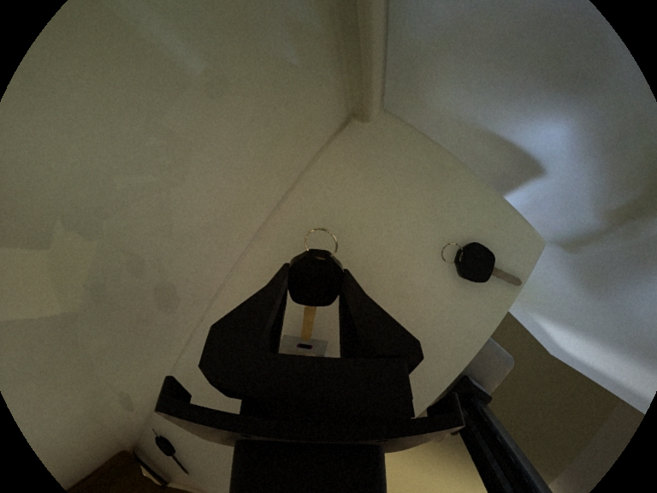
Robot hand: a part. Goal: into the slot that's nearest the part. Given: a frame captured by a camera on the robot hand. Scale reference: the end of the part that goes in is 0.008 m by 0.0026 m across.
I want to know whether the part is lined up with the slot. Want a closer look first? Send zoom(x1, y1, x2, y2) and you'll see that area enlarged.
zoom(260, 270, 360, 370)
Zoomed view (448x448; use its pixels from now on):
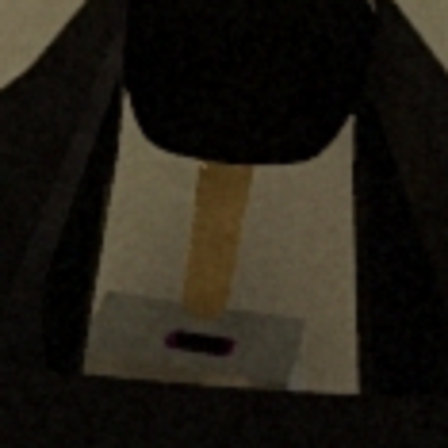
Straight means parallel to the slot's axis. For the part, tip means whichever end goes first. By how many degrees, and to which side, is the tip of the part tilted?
6.8° to the left
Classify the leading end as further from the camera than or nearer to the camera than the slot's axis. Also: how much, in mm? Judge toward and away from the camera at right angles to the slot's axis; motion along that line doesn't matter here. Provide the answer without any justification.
Nearer, 2 mm
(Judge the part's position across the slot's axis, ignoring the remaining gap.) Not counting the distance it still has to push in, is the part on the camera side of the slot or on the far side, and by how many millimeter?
On the camera side, 2 mm.
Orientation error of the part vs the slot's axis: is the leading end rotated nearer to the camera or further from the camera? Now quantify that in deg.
Further, 11.9°
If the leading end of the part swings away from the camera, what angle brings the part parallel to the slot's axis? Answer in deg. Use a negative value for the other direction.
-11.9
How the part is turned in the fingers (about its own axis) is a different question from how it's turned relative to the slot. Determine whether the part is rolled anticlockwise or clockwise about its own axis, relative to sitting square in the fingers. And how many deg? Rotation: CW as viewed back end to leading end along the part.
Can't tell exactly from this view: probably between 13.0° clockwise and 19.0° anticlockwise. A closer look or another angle would help.
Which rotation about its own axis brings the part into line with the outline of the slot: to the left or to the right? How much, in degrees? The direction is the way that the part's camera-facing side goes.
Unclear from this view: somewhere between 40.0° left and 8.0° left. A closer look or another angle would help.
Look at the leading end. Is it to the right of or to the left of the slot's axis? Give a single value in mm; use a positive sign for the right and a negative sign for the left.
0
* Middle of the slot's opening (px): (199, 343)
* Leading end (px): (202, 317)
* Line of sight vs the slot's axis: 50.5°
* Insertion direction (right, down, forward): [-0.03, 0.96, 0.28]
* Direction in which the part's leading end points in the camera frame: [-0.16, 0.87, 0.46]
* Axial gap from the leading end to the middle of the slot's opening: 8 mm
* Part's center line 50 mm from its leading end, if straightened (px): (196, 49)
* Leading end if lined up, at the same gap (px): (198, 308)
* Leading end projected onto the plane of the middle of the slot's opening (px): (203, 351)
